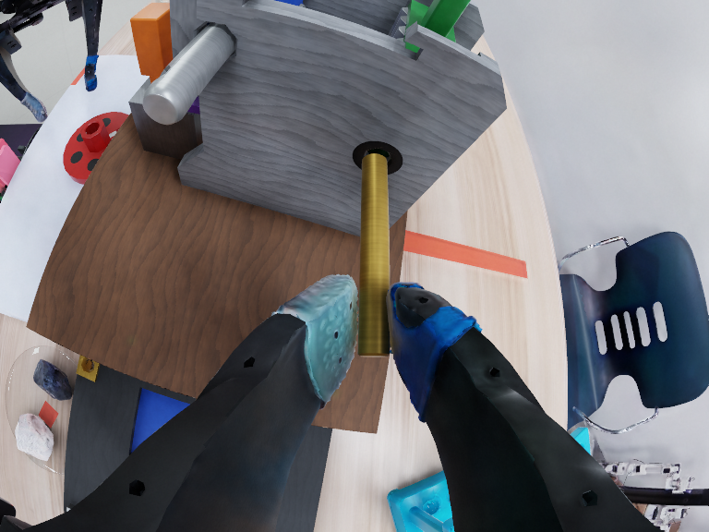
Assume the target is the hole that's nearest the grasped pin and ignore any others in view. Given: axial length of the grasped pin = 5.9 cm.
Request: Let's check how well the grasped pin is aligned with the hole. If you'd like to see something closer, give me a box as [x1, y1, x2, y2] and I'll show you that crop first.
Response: [280, 100, 450, 270]
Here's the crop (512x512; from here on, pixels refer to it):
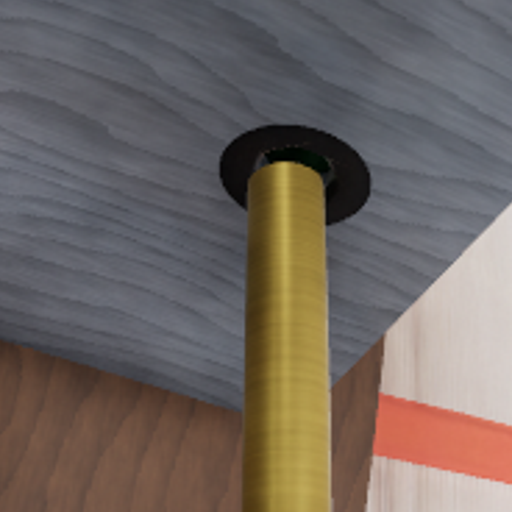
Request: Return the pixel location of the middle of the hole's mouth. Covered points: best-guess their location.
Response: [295, 178]
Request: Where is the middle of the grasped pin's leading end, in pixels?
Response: [285, 182]
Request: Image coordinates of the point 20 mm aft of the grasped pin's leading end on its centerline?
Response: [286, 346]
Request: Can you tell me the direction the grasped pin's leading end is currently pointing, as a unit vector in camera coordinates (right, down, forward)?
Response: [0.03, -0.94, 0.34]
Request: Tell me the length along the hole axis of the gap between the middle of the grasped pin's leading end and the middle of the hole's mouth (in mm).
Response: 8
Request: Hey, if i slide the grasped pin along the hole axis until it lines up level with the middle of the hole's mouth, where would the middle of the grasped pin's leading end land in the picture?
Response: [297, 128]
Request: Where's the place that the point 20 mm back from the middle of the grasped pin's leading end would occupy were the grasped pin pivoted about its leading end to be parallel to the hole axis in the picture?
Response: [252, 337]
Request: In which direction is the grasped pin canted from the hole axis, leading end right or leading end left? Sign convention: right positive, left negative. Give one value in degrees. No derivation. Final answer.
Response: -10
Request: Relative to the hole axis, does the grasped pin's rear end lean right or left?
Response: right
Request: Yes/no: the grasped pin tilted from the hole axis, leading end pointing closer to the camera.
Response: yes
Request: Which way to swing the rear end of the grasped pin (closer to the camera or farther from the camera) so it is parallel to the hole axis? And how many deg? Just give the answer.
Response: 2° closer
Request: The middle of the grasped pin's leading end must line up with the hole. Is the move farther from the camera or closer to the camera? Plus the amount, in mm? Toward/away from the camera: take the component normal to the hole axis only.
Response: 8 mm farther
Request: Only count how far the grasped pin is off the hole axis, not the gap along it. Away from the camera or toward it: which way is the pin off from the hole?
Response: toward
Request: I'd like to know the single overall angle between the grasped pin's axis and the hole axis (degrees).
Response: 10
